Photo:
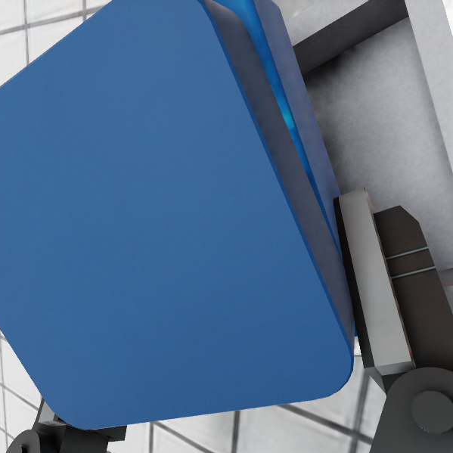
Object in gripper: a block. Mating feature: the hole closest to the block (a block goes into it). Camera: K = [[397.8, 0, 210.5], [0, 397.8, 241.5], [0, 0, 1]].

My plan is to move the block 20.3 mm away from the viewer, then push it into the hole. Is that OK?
No. That move goes the wrong way. Swing the block's tail end 13° toward the top of the picture and 14° away from the viewer, pivoting on its leading end. Shift the block 20.3 mm toward the viewer. Then slide it straight in.
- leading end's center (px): [206, 193]
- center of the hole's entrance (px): [299, 185]
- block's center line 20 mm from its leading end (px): [177, 215]
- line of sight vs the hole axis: 22°
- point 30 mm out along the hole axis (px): [245, 189]
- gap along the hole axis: 15.5 mm
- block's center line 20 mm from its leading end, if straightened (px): [156, 197]
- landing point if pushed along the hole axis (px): [236, 190]
